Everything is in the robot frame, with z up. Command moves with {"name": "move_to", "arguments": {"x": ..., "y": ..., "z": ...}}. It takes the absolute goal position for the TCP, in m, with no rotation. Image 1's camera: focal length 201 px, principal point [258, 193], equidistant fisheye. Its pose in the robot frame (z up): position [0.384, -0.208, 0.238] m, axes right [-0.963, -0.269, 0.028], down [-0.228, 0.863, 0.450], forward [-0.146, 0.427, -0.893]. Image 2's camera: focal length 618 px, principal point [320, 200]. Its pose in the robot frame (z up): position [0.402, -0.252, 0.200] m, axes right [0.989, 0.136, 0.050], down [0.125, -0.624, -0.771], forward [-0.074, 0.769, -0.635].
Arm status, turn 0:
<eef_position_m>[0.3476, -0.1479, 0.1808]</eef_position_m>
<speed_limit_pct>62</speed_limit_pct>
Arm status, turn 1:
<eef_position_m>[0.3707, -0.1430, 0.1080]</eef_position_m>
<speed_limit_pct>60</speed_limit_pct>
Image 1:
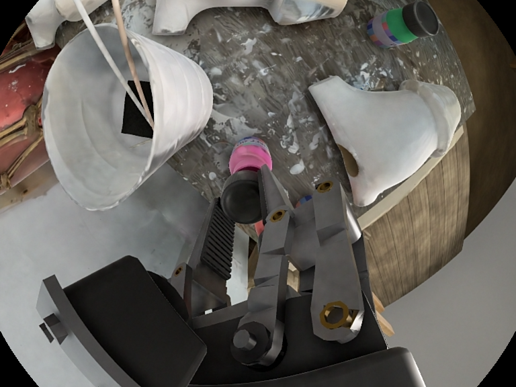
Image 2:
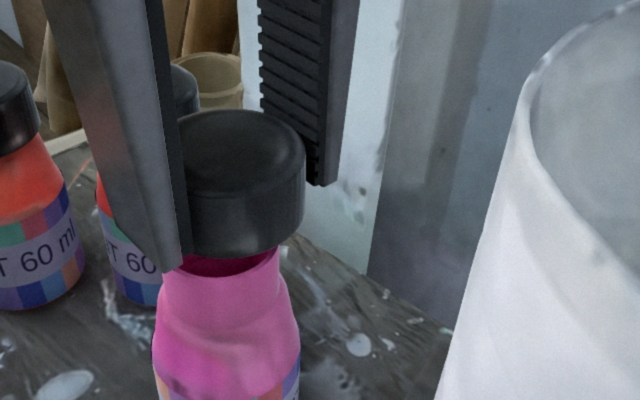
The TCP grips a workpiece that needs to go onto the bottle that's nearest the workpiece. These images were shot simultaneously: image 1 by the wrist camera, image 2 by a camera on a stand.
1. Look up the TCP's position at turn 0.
[0.3476, -0.1479, 0.1808]

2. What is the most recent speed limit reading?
60%

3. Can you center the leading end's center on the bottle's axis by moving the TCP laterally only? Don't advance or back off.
{"name": "move_to", "arguments": {"x": 0.3696, "y": -0.1499, "z": 0.1080}}

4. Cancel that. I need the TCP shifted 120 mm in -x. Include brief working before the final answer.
Now at [0.3707, -0.1430, 0.1080]
Move by [-0.1200, 0.0000, 0.0000]
x: 0.3707 - 0.1200 = 0.2507
y: -0.1430 + 0.0000 = -0.1430
z: 0.1080 + 0.0000 = 0.1080
So: {"name": "move_to", "arguments": {"x": 0.2507, "y": -0.1430, "z": 0.1080}}
